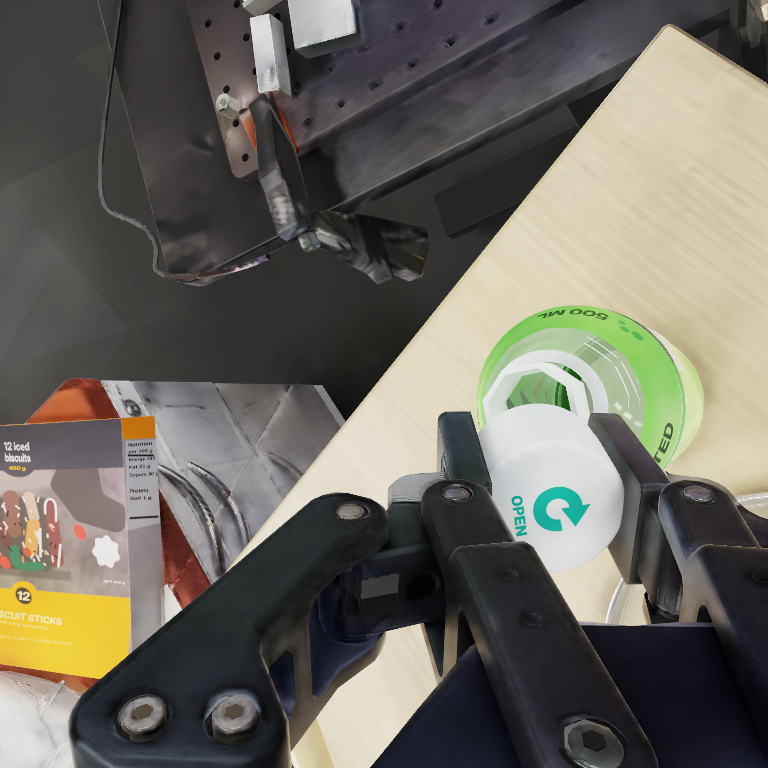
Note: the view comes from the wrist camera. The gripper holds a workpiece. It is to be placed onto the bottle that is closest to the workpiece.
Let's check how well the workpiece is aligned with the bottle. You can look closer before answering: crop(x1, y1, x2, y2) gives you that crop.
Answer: crop(370, 260, 670, 560)
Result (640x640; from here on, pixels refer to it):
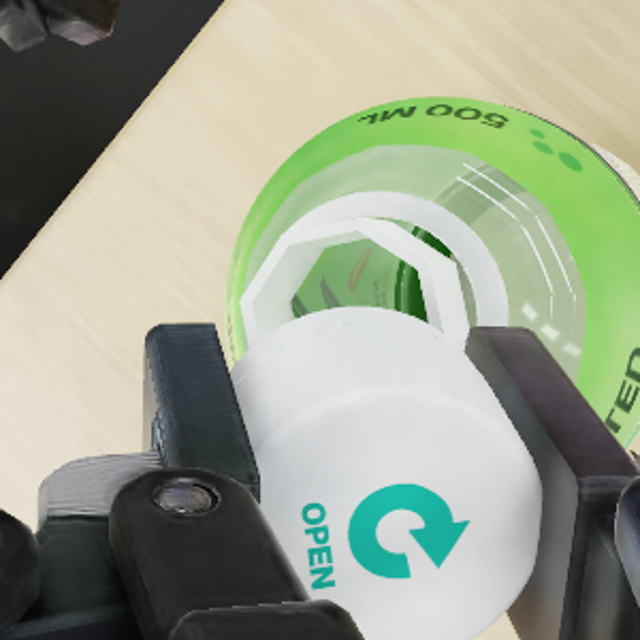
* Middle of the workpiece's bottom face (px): (347, 438)
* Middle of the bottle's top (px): (340, 322)
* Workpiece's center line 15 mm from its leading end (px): (376, 504)
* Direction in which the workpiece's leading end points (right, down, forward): [0.01, -0.32, 0.95]
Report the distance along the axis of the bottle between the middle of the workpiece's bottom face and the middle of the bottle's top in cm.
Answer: Hard to tell from nearly end-on: roughly 1 to 2.9 cm. A look from the side would help.
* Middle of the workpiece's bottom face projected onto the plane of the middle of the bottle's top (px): (387, 423)
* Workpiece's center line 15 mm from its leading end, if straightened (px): (308, 452)
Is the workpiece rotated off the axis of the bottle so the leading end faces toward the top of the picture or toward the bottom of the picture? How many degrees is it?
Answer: 19.2° up
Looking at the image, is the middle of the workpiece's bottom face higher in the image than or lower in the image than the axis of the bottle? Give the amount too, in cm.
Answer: 1.2 cm lower
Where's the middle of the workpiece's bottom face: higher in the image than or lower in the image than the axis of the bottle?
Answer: Lower
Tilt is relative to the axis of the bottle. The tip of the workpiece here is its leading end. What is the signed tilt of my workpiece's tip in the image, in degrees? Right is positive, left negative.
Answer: -23.7°
